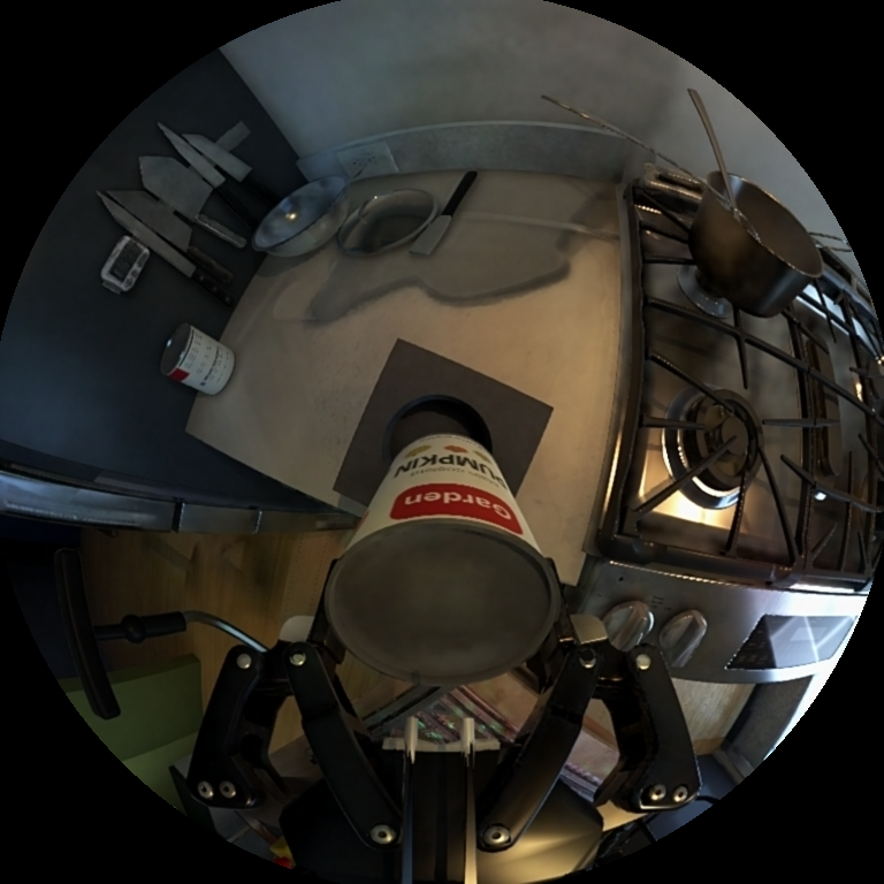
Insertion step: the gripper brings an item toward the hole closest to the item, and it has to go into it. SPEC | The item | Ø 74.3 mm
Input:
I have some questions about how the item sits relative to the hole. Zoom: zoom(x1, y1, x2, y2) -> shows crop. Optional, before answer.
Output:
zoom(290, 290, 710, 710)
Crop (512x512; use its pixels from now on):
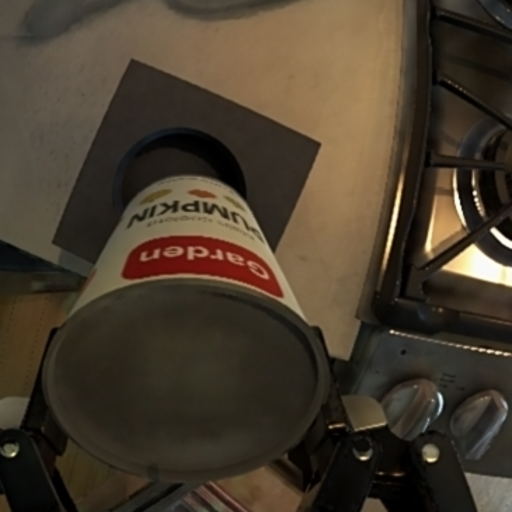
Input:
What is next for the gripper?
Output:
Swing the item's tail end 12° toward the top of the picture, pivoting on its leading end. Move the item 5 mm to the left and 24 mm toward the top of the picture. Then guide it straight in.
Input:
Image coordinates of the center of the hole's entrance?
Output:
(179, 195)
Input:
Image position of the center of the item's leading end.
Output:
(187, 244)
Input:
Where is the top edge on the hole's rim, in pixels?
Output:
(179, 127)
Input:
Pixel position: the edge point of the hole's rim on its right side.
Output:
(246, 195)
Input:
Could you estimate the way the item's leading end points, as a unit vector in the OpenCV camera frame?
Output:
[0.01, -0.23, 0.97]
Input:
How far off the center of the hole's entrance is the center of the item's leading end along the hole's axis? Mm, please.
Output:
Can't tell exactly from nearly end-on: probably 0 to 20 mm. A look from the side would settle it.
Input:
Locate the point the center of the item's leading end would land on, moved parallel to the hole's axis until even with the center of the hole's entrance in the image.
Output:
(187, 238)
